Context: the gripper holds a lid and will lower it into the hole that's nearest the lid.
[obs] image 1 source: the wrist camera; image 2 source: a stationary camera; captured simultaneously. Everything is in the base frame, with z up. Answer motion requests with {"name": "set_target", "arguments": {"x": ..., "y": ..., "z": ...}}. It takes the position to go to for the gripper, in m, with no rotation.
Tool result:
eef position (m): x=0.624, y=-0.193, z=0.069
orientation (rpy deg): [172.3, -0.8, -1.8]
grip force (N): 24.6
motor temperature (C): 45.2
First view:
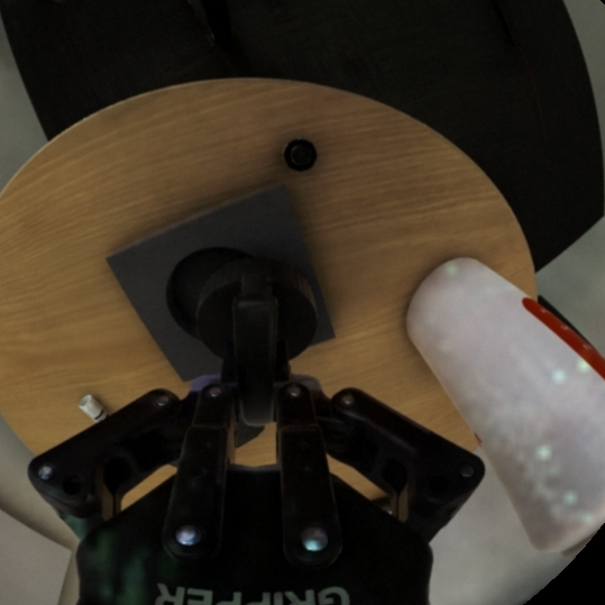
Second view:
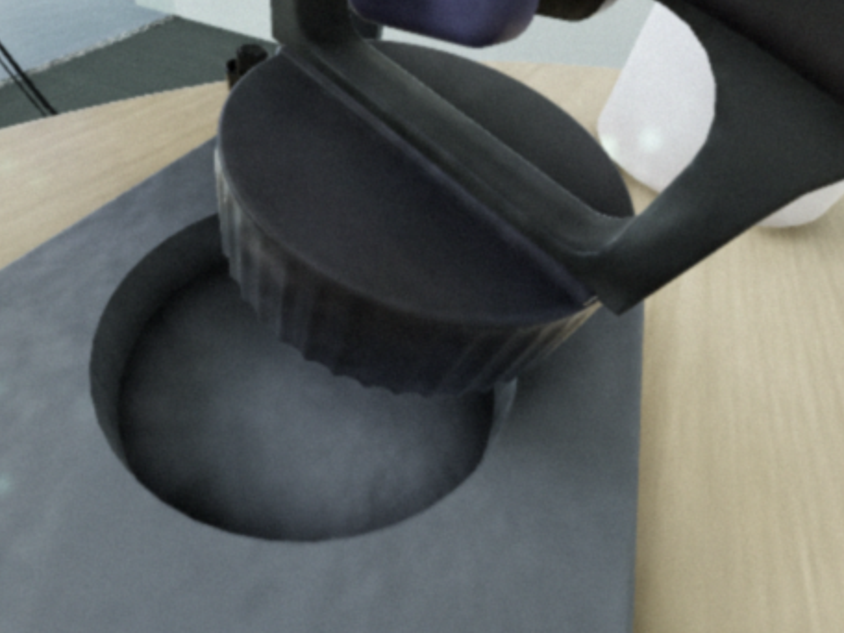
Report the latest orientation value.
[172.3, -0.8, -1.8]

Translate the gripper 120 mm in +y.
{"name": "set_target", "arguments": {"x": 0.624, "y": -0.073, "z": 0.069}}

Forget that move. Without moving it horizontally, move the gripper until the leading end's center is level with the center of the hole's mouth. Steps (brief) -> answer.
Now at x=0.624, y=-0.193, z=0.069
Move by x=0.000, y=0.000, z=-0.008
x: 0.624 + 0.000 = 0.624
y: -0.193 + 0.000 = -0.193
z: 0.069 - 0.008 = 0.061
Final answer: {"name": "set_target", "arguments": {"x": 0.624, "y": -0.193, "z": 0.061}}
